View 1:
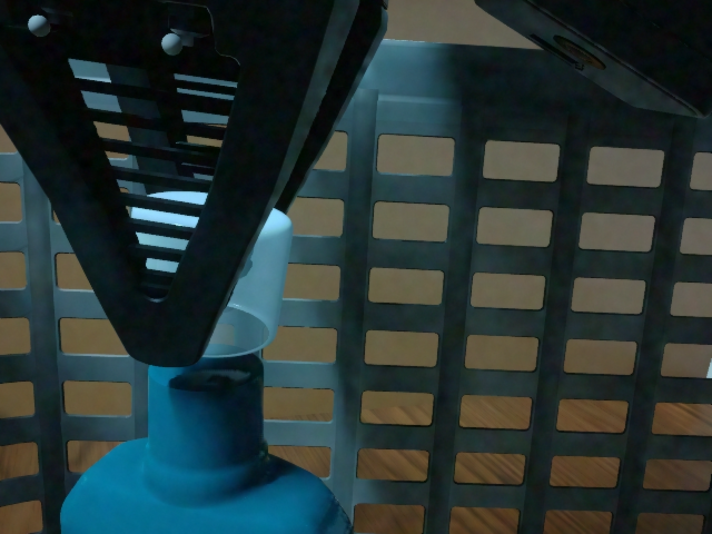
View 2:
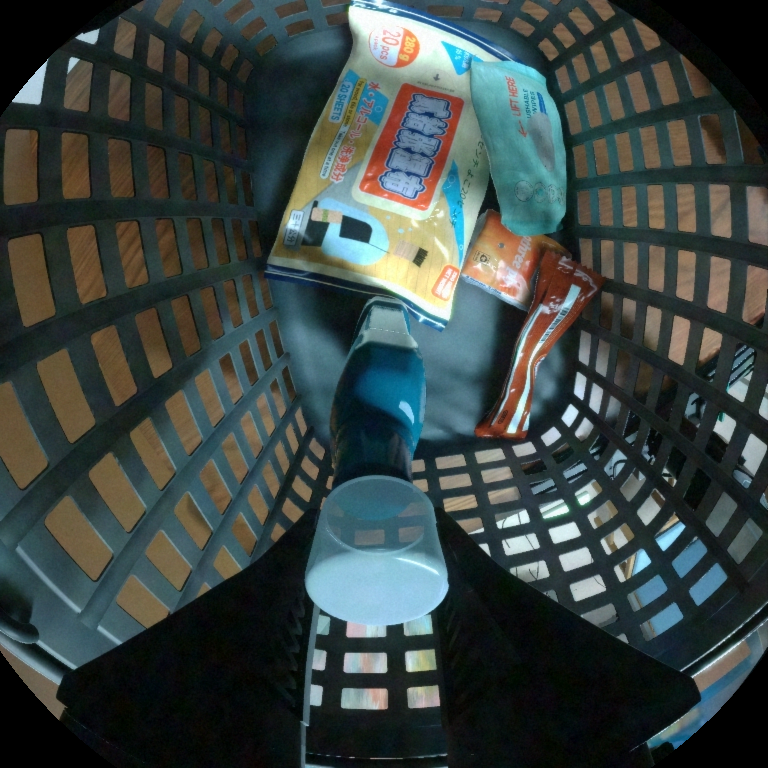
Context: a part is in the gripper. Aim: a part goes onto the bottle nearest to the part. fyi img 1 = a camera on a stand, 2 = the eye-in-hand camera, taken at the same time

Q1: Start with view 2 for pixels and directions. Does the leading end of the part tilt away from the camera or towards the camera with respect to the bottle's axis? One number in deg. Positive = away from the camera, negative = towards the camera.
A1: 7
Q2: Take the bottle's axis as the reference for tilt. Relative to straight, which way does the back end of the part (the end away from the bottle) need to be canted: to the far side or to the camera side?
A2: Far side
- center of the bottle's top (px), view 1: (206, 362)
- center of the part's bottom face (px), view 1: (202, 326)
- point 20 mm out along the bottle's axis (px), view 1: (206, 278)
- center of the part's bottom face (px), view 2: (377, 519)
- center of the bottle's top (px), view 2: (372, 496)
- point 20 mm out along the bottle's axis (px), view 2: (370, 547)
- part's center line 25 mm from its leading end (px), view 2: (376, 588)
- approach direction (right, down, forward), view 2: [0.00, -0.42, 0.91]
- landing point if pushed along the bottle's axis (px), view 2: (378, 497)
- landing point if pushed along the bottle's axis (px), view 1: (202, 365)
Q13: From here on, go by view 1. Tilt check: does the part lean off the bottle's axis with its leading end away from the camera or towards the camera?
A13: away
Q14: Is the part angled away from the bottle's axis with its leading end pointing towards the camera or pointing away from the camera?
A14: away
